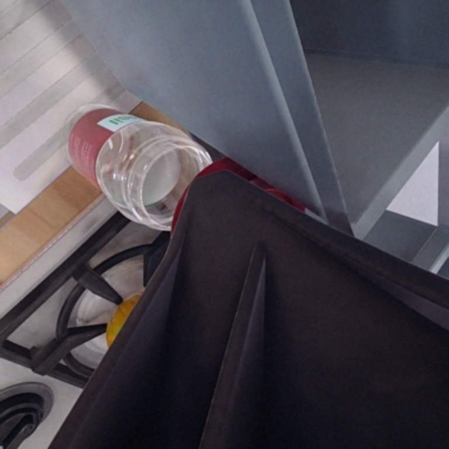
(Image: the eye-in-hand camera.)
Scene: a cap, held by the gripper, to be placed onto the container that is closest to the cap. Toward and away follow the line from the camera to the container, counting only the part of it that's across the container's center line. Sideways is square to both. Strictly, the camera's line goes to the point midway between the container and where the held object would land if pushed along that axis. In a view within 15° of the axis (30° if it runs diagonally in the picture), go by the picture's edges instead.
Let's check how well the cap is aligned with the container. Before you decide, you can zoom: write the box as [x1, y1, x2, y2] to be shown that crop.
[90, 90, 290, 290]
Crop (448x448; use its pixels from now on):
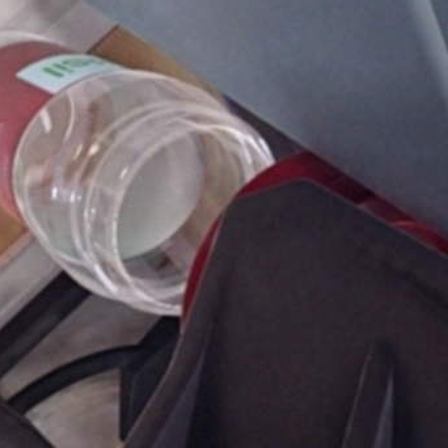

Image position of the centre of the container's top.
(200, 221)

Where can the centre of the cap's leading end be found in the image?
(305, 288)

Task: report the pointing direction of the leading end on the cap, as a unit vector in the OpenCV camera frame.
[-0.62, -0.38, 0.69]

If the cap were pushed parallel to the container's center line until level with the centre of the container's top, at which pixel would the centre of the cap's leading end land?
(205, 228)

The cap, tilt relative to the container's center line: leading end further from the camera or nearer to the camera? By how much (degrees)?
nearer, 1°

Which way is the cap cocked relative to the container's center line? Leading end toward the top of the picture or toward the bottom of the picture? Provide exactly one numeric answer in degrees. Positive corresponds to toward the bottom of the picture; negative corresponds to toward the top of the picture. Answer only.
0

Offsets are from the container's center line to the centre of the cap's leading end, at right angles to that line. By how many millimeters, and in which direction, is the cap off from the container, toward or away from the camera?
1.7 mm away from the camera
